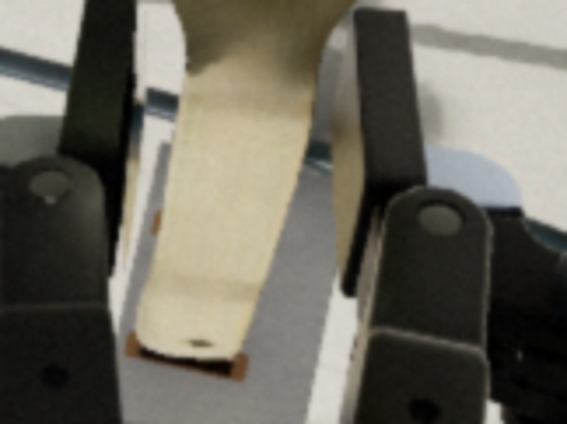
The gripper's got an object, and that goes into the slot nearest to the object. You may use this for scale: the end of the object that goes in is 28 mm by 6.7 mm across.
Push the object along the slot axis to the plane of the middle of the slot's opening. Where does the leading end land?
(187, 351)
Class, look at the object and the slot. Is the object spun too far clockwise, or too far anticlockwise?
anticlockwise
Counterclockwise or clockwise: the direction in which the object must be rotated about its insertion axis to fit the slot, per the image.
clockwise
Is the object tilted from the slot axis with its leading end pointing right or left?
Left
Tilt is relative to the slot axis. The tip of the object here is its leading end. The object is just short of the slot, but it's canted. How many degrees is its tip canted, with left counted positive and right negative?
+2.4°
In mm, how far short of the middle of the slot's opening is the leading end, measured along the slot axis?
Hard to tell from nearly end-on: roughly 0 to 24 mm. A look from the side would help.
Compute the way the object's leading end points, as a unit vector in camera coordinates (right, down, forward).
[0.00, 0.31, 0.95]
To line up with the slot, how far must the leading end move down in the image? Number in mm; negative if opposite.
1
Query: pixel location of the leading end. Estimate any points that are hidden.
(187, 347)
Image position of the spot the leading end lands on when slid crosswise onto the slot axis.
(187, 349)
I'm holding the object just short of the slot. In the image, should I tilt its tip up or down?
Up
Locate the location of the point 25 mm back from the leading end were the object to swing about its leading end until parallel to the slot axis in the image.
(187, 340)
